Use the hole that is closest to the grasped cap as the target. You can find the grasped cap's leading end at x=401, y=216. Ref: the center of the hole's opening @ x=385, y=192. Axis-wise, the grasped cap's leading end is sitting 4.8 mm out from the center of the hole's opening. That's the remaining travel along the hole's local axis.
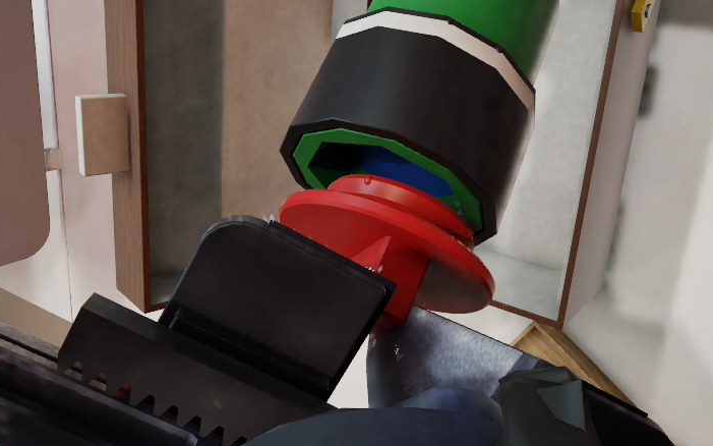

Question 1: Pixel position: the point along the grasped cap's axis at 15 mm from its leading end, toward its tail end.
x=379, y=266
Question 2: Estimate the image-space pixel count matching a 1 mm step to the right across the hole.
3.8
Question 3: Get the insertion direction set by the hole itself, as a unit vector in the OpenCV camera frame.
[0.36, -0.84, 0.40]
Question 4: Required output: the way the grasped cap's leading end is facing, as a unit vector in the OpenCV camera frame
[0.37, -0.85, 0.37]
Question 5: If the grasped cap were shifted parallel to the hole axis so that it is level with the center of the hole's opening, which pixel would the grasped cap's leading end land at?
x=407, y=200
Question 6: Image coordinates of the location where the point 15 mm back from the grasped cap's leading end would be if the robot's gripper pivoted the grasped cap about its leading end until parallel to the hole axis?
x=380, y=266
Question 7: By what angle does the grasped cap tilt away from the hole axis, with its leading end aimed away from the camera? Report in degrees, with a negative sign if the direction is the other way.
-2
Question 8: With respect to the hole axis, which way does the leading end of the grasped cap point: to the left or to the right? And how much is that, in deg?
0°
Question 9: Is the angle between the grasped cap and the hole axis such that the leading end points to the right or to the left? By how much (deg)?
0°
